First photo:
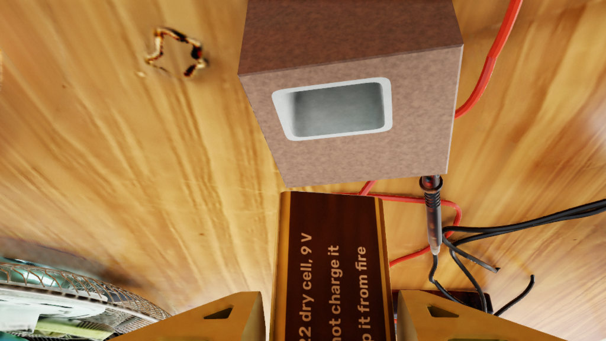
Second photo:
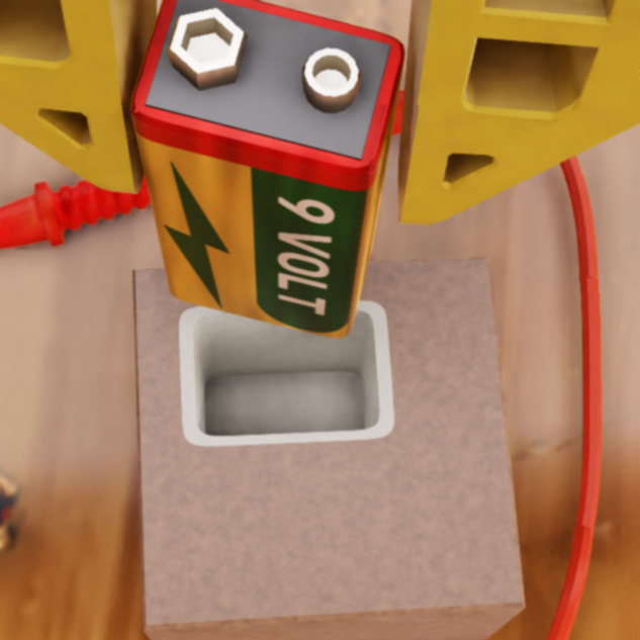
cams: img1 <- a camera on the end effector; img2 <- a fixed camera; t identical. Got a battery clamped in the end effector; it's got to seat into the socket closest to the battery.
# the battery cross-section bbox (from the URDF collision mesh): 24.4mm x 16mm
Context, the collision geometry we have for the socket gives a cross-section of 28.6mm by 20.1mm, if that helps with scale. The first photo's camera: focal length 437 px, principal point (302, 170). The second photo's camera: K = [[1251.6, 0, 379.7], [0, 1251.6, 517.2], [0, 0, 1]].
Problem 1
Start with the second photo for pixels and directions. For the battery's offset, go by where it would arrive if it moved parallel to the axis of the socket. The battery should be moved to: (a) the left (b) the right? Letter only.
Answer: b

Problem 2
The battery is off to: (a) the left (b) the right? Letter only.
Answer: a

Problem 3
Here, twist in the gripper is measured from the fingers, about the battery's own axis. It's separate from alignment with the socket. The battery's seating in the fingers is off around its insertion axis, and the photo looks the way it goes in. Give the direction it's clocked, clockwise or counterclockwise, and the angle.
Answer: clockwise, 9.5°

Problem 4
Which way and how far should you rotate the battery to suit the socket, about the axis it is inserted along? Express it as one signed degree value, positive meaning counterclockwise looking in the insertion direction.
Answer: +17.1°

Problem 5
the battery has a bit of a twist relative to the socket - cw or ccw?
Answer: cw

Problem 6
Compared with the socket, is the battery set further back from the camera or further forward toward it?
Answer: Further back
